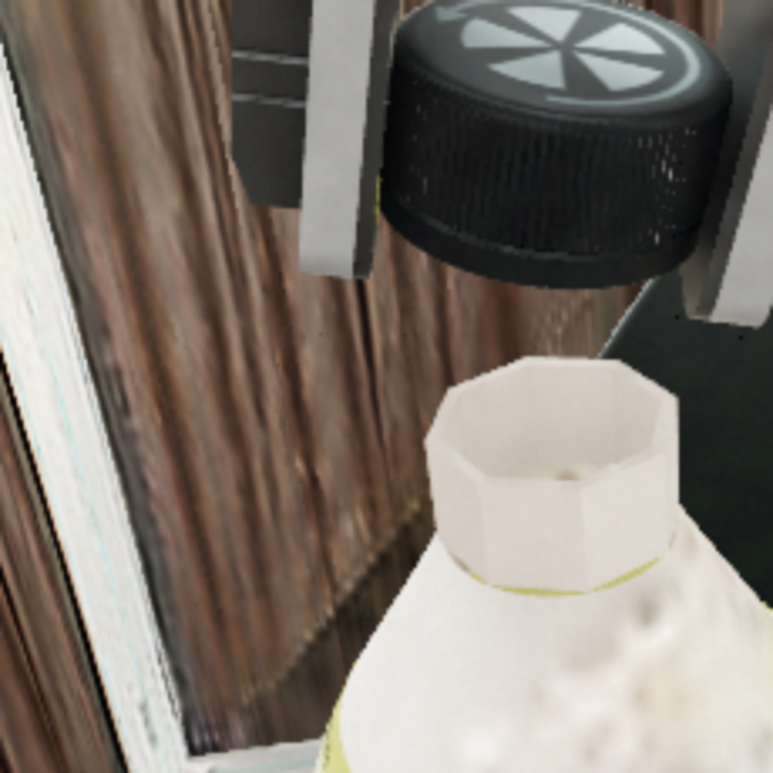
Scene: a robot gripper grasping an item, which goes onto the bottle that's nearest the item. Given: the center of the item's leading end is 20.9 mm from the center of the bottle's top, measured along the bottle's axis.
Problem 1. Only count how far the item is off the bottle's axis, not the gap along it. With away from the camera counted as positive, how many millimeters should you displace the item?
-5 mm
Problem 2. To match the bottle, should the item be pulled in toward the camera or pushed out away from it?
Pulled in
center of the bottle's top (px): (552, 418)
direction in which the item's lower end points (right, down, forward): [-0.10, 0.79, 0.60]
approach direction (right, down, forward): [0.11, 0.82, 0.56]
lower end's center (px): (538, 206)
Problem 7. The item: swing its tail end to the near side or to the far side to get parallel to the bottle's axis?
far side
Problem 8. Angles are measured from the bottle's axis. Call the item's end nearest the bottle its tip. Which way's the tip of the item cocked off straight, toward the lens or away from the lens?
Away
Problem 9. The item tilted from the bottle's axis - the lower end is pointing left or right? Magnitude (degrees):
left, 13°
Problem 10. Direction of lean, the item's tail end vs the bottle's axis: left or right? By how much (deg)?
right, 13°
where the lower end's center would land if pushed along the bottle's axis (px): (553, 391)
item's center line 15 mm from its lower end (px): (561, 58)
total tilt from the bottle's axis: 13°
